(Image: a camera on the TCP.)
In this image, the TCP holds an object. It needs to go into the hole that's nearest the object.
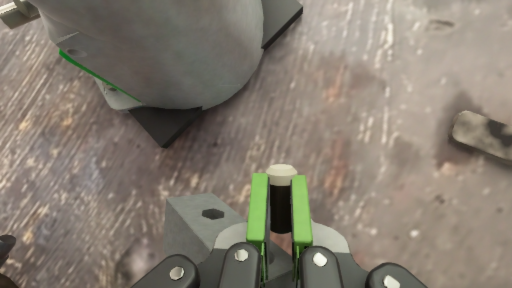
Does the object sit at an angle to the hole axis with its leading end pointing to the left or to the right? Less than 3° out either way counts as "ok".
right
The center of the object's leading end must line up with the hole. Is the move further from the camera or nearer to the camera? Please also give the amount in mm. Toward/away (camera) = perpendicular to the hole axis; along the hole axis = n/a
nearer, 4.5 mm
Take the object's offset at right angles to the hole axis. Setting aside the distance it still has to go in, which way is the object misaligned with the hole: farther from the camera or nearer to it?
Farther
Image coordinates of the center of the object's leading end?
[281, 229]
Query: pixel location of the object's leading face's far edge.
[281, 222]
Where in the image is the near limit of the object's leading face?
[280, 236]
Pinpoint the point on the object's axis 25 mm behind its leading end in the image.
[281, 176]
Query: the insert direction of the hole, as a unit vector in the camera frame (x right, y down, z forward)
[-0.13, 0.98, 0.18]
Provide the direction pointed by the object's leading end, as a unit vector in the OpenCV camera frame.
[0.01, 0.99, 0.15]
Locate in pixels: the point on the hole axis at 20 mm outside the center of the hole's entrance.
[264, 215]
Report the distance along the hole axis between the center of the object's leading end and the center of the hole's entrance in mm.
12.6 mm
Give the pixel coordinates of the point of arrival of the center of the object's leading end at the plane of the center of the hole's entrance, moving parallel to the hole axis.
[277, 253]
